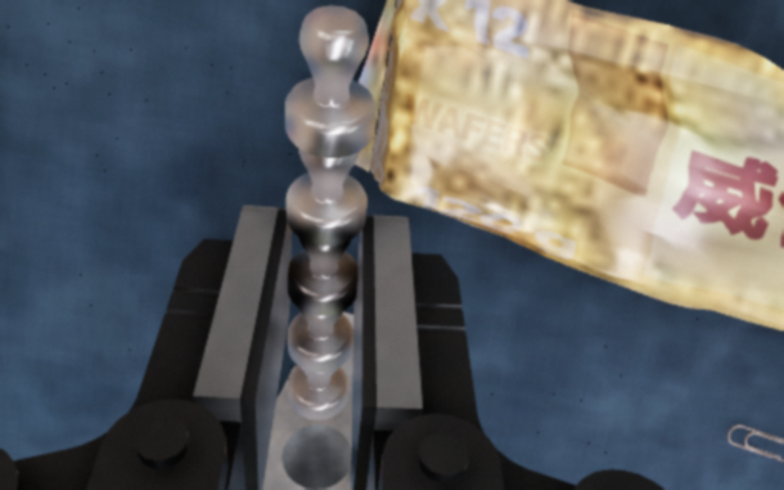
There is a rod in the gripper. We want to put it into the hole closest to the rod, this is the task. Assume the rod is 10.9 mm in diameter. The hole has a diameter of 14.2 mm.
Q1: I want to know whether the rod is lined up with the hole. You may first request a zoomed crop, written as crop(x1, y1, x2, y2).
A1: crop(200, 190, 500, 490)
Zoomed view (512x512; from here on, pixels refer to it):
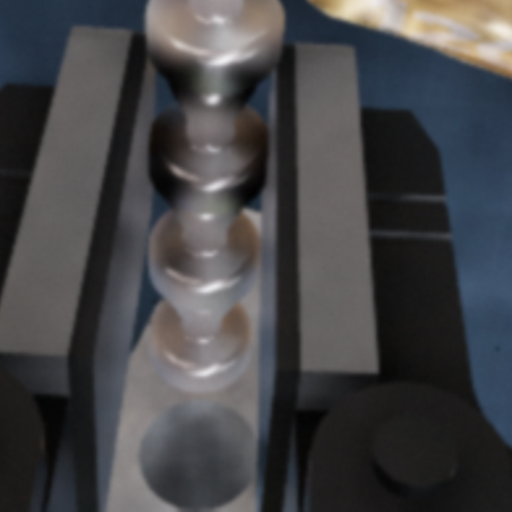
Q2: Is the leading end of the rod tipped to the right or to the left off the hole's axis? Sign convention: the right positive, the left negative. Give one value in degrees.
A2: -1
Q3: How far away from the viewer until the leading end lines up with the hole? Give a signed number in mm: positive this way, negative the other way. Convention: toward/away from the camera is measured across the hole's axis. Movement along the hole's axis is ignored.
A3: -1.6
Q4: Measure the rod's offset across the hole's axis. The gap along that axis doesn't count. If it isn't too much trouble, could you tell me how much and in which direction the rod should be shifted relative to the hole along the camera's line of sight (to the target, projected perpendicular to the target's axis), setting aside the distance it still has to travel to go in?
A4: 1.6 mm toward the camera
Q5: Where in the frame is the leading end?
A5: (200, 350)
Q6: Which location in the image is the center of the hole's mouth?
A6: (199, 453)
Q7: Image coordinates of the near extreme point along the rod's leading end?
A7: (199, 396)
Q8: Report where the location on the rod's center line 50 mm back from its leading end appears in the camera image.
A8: (215, 25)
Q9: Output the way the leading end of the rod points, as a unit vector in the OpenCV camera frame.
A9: [-0.10, 0.67, 0.74]
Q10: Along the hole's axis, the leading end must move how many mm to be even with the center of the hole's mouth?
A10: 20.9 mm
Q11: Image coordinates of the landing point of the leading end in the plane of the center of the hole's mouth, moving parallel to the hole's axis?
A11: (198, 441)
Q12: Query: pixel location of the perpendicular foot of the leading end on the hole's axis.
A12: (201, 363)
